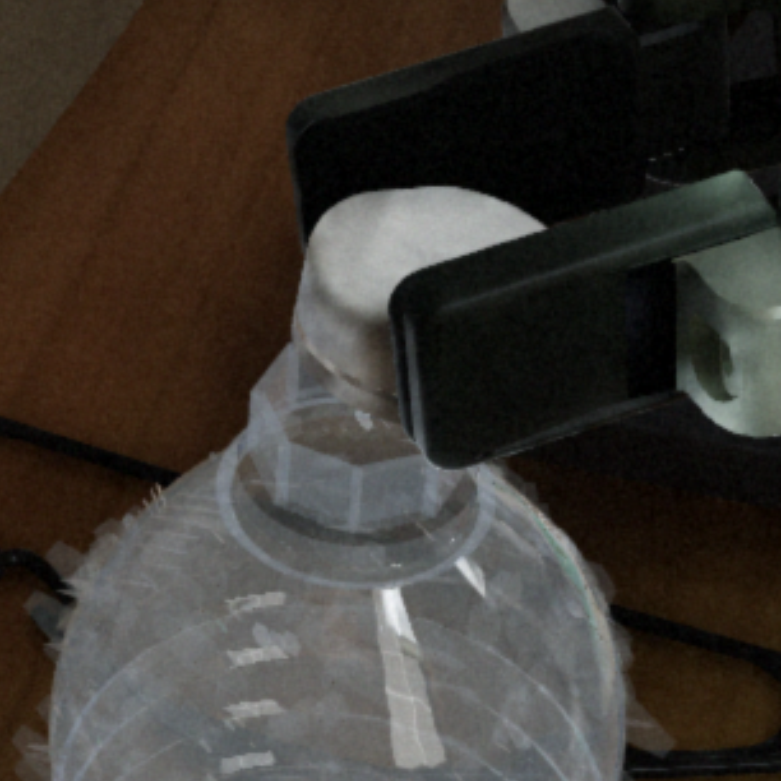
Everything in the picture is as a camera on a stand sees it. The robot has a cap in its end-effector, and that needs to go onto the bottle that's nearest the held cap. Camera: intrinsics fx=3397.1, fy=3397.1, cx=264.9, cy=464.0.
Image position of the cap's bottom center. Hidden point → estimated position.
(426, 348)
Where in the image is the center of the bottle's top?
(362, 400)
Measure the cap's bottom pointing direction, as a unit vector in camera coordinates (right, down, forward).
[-0.12, 0.78, 0.61]
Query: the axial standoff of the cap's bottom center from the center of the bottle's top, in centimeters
0.26 cm
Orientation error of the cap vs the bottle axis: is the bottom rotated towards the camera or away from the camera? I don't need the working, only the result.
Towards
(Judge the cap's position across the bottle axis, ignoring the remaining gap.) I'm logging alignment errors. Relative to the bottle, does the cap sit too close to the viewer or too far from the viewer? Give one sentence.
It sits too far from the viewer.
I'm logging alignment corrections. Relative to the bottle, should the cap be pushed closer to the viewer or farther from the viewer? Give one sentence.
It should be pushed closer to the viewer.
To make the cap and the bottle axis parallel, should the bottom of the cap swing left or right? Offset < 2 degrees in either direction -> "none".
Right
